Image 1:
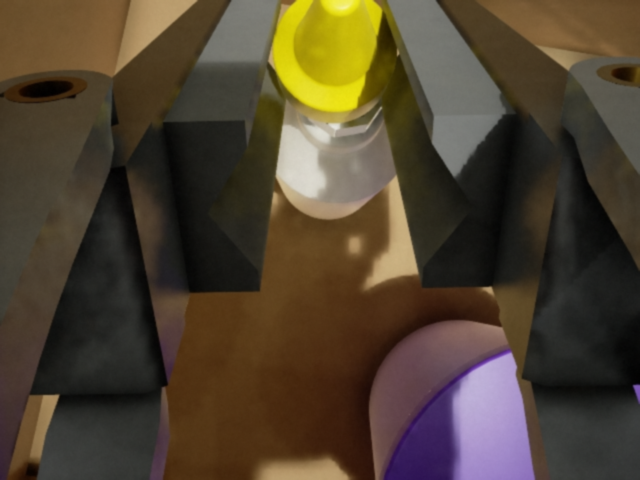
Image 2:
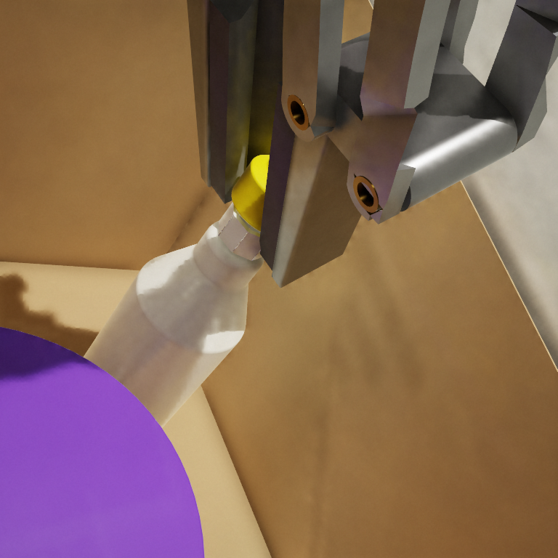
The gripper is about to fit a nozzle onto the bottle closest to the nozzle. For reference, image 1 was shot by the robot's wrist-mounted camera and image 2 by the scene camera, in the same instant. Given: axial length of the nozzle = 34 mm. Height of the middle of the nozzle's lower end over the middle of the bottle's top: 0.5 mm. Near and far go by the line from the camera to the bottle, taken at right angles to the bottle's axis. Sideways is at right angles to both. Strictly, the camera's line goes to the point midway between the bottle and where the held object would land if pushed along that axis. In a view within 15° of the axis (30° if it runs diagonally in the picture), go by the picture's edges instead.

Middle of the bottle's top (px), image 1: (344, 86)
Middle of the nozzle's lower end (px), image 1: (333, 67)
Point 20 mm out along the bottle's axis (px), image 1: (351, 53)
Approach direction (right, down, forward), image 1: [-0.01, 0.01, 1.00]
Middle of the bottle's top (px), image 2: (257, 218)
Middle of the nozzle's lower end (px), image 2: (262, 210)
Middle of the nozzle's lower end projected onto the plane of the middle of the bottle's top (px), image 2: (261, 211)
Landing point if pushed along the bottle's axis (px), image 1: (333, 68)

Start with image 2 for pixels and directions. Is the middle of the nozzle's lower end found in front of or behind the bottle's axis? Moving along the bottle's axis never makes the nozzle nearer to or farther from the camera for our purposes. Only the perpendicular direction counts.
Behind
